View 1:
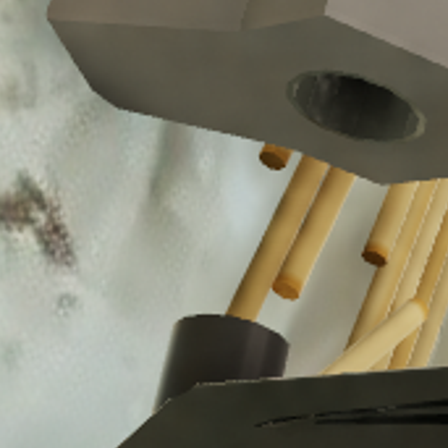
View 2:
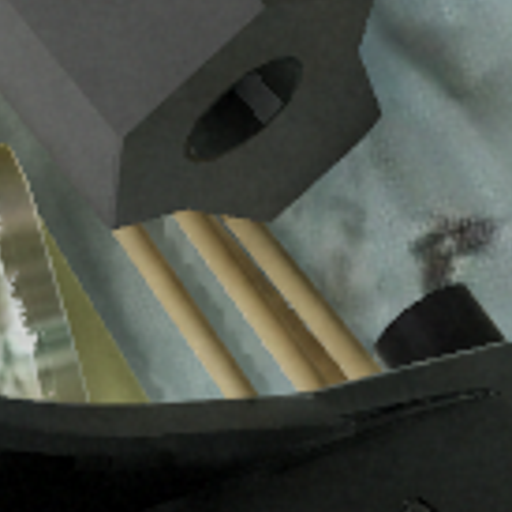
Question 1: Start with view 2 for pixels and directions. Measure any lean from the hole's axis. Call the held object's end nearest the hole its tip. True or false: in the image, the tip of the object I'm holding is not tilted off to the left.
True

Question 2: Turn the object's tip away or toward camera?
toward

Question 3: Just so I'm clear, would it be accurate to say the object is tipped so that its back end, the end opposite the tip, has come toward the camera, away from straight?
Yes

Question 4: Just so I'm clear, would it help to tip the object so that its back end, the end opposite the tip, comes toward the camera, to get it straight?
No

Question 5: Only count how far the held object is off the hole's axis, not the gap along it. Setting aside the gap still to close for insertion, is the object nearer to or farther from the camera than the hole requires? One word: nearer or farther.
farther

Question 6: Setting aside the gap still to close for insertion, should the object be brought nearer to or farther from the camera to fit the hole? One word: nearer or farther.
nearer

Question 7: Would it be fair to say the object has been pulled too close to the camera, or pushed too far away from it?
pushed
